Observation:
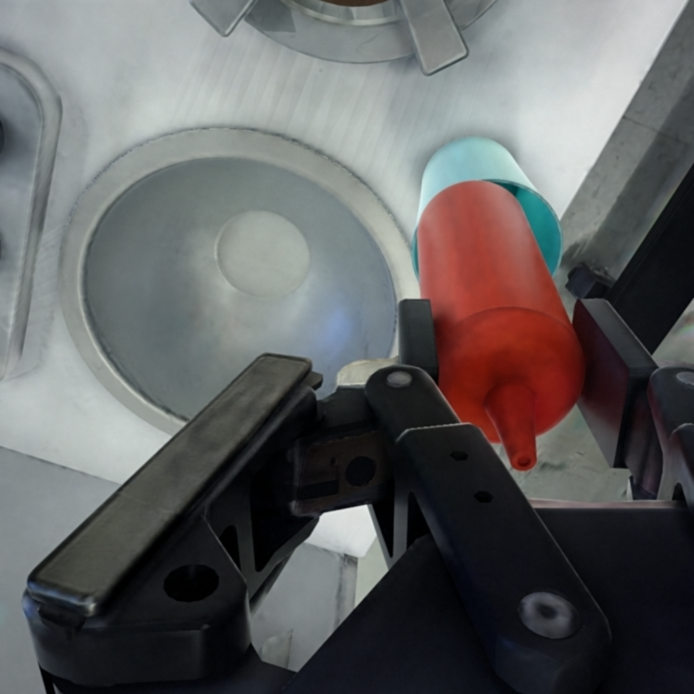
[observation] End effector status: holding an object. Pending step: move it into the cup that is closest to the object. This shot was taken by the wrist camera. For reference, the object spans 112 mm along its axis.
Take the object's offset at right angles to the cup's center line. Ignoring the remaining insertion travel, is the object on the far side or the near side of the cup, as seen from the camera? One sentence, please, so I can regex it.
It is on the near side.

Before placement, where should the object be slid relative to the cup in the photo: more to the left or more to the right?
It should be slid more to the right.

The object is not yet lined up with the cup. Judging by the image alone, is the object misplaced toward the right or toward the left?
Toward the left

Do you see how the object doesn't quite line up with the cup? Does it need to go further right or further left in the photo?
It needs to go further right.
